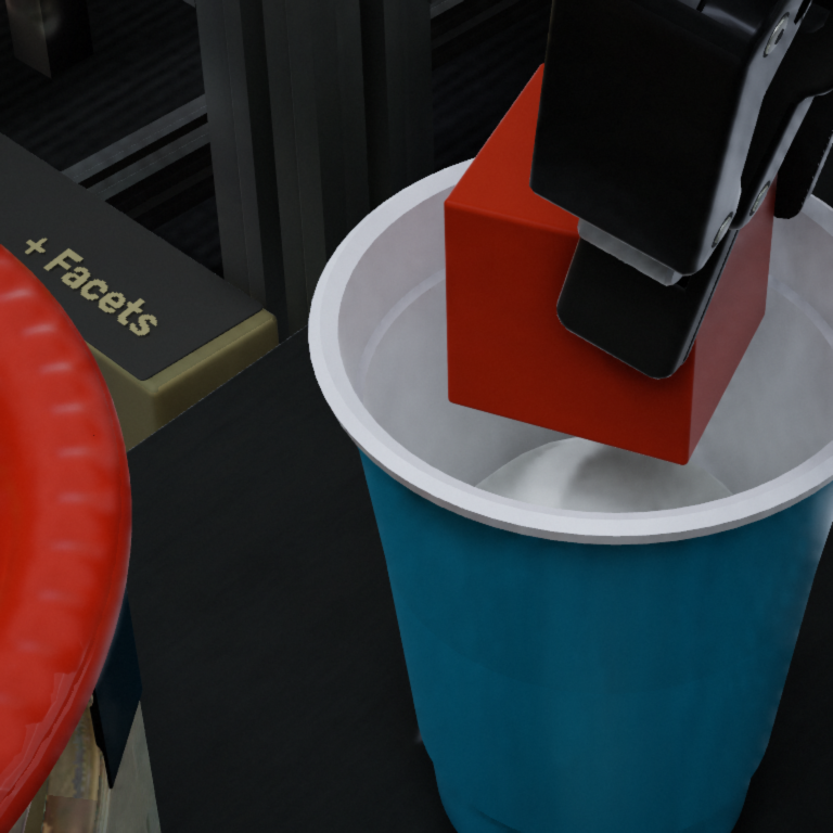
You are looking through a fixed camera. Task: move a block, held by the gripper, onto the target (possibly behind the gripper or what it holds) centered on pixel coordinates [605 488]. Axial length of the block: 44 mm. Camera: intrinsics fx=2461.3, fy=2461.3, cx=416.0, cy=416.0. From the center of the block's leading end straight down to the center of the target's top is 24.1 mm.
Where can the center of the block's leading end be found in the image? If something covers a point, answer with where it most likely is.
(609, 358)

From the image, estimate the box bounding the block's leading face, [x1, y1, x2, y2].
[446, 258, 766, 469]

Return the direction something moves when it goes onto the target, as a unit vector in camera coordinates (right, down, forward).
[0.03, 0.73, 0.69]

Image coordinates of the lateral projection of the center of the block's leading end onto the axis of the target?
(609, 390)

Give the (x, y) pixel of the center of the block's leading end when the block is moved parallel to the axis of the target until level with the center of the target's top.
(605, 456)

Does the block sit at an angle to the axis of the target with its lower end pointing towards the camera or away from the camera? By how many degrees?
1 deg towards

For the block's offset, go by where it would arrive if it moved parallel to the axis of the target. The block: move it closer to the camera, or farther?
Closer

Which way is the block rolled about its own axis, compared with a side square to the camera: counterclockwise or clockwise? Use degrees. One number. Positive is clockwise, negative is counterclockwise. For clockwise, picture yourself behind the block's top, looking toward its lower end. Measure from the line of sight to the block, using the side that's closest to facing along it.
19
